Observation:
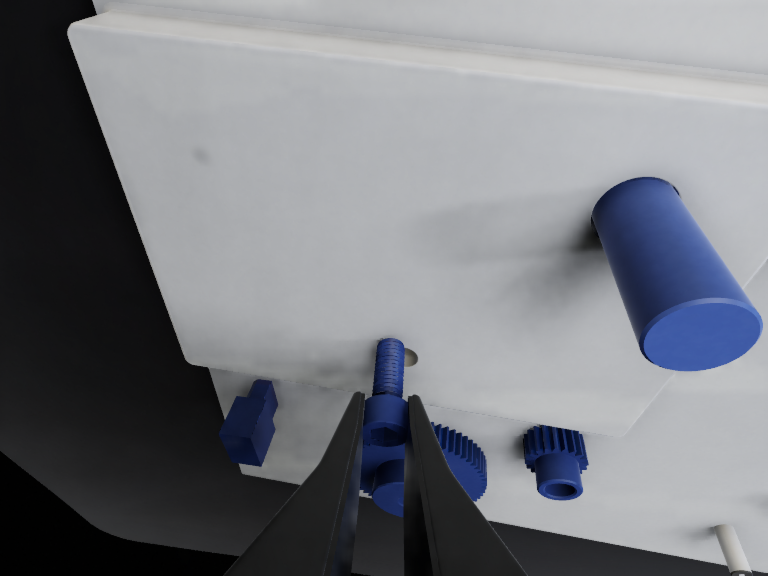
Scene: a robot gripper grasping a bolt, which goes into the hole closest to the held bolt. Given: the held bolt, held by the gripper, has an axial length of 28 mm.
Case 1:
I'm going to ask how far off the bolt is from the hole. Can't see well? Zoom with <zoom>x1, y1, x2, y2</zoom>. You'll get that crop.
<zoom>320, 300, 460, 440</zoom>
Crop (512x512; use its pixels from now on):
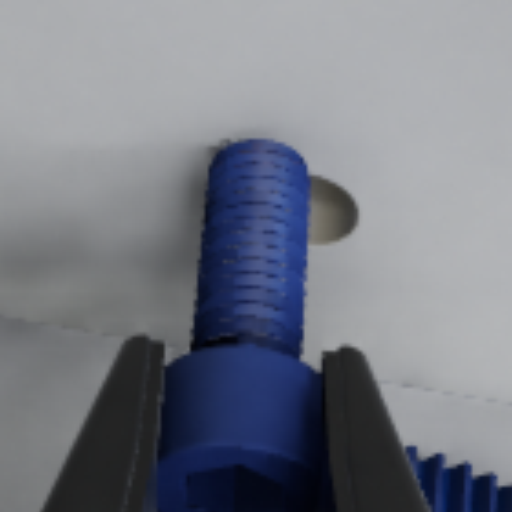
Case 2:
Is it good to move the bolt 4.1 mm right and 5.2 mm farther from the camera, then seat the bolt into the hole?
Not yet. Tilt the bolt's back end 5 degrees left and 2 degrees closer to the camera, pivoting on its leading end. Then make that move, and push it straight in.
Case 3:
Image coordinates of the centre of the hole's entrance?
(303, 211)
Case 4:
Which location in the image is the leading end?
(259, 171)
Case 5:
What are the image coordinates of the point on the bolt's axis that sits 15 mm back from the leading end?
(247, 330)
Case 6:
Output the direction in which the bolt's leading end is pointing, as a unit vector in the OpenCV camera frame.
[0.07, -0.69, 0.72]
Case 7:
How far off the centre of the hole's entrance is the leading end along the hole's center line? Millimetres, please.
1.1 mm
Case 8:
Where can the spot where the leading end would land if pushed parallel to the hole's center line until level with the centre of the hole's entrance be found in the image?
(261, 161)
